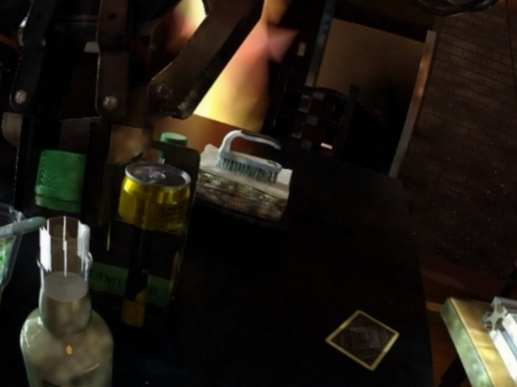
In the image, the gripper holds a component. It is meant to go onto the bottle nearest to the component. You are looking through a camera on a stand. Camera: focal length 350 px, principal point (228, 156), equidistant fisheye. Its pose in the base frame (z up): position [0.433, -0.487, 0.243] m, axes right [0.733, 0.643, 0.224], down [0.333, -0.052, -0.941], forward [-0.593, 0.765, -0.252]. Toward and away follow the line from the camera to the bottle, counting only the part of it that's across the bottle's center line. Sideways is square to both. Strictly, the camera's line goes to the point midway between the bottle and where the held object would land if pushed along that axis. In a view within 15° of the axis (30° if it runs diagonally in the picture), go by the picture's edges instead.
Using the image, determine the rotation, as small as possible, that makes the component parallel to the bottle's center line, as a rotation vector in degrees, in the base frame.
[12, 17, 0]

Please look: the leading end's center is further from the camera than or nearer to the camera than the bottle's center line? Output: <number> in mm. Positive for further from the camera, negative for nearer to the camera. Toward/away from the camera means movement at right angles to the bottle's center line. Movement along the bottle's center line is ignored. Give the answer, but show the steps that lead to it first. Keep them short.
Leading end at (65, 207), bottle at (65, 228)
Gap along the axis ≈ 9.1 mm
Pushed straight on, it lands at (64, 227)
Its miss has a component of 0.6 px further from the camera
Scale that way ≈ 1.25 px/mm
Offset = 0.6 / 1.25 = 0.5 mm
Answer: 0.5

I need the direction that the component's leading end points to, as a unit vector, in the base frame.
[0.30, -0.21, -0.93]

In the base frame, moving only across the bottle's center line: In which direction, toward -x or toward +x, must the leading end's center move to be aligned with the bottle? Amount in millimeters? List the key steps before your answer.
Move to the right ≈ 0.4 mm, along [0.43, 0.90, 0.00]
Move further from the camera ≈ -0.5 mm, along [-0.90, 0.43, 0.00]
x: 0.4 × 0.43 + -0.5 × -0.9 = 0.6 mm
Answer: 0.6 mm +x

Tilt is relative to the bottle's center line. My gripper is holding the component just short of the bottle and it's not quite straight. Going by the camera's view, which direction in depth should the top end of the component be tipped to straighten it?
Toward the camera

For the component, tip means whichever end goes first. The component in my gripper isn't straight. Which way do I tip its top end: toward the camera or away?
Toward the camera.

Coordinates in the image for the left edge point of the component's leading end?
(34, 202)

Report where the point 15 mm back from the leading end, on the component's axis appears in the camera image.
(69, 169)

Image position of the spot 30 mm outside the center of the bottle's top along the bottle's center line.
(69, 157)

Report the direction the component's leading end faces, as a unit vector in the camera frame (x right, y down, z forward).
[-0.13, 0.99, -0.10]

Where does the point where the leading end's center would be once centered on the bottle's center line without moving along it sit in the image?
(66, 208)
